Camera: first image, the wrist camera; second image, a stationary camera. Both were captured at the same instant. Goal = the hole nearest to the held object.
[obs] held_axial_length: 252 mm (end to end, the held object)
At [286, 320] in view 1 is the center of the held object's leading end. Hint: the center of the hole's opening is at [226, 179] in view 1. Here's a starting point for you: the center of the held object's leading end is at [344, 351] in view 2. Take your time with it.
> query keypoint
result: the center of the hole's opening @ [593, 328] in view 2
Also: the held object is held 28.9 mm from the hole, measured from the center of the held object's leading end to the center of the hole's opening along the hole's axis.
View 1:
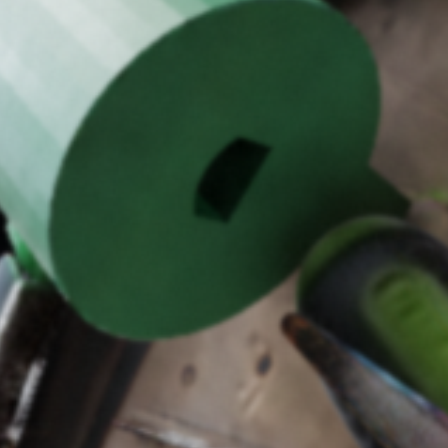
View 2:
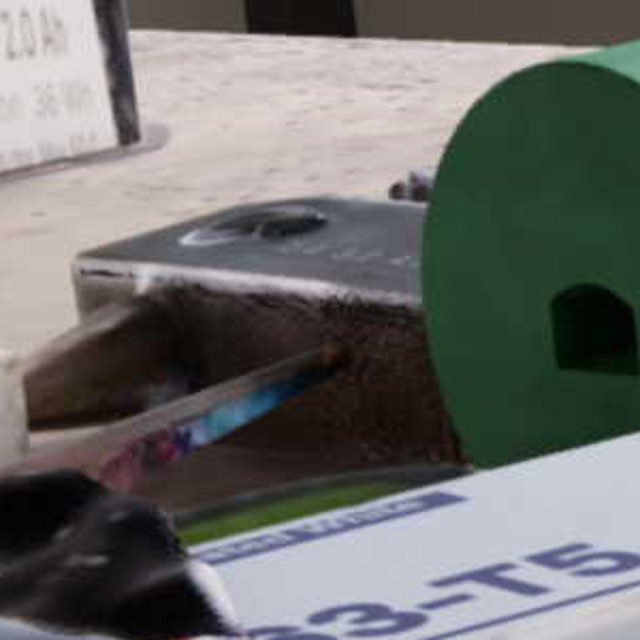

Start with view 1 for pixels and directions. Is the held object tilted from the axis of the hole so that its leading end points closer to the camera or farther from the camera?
Closer
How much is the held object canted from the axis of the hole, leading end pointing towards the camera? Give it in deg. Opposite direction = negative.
+7
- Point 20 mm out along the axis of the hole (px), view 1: [294, 242]
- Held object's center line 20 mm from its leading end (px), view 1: [383, 404]
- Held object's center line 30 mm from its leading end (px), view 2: [130, 446]
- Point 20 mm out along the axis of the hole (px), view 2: [456, 365]
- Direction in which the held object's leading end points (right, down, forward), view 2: [0.76, -0.34, 0.55]
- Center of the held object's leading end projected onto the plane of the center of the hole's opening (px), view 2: [544, 298]
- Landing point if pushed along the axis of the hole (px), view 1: [189, 220]
